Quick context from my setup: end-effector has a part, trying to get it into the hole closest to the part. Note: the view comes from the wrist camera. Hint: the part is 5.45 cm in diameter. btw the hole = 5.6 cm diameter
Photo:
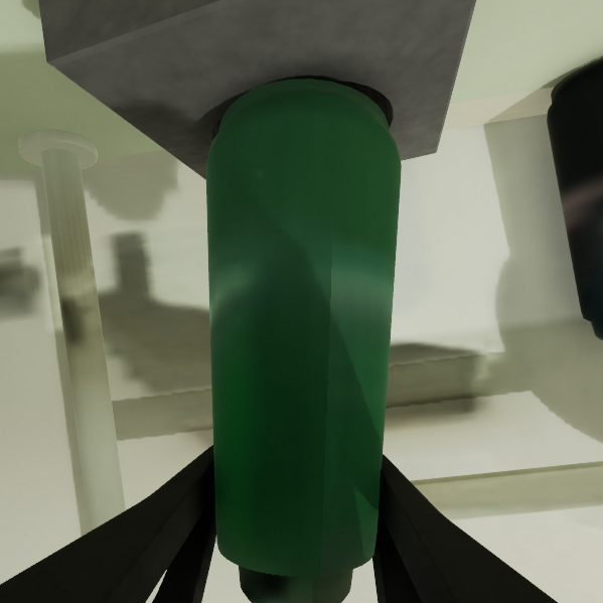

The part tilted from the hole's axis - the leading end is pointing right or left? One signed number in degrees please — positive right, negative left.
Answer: 7.9

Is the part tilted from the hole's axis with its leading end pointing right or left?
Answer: Right

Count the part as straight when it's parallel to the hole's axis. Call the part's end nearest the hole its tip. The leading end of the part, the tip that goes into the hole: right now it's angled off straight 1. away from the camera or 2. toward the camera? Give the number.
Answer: 1

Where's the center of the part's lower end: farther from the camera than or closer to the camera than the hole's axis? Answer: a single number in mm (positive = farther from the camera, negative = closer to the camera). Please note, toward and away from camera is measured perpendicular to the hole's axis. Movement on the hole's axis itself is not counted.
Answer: -7.7

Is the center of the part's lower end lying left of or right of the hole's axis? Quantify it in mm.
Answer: Right, 0.5 mm
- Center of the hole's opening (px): (301, 137)
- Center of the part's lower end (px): (303, 143)
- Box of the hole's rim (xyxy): [210, 80, 393, 174]
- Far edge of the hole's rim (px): (305, 171)
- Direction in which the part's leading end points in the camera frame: [0.02, -0.99, 0.16]
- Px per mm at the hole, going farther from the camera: 1.5
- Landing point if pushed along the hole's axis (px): (301, 124)
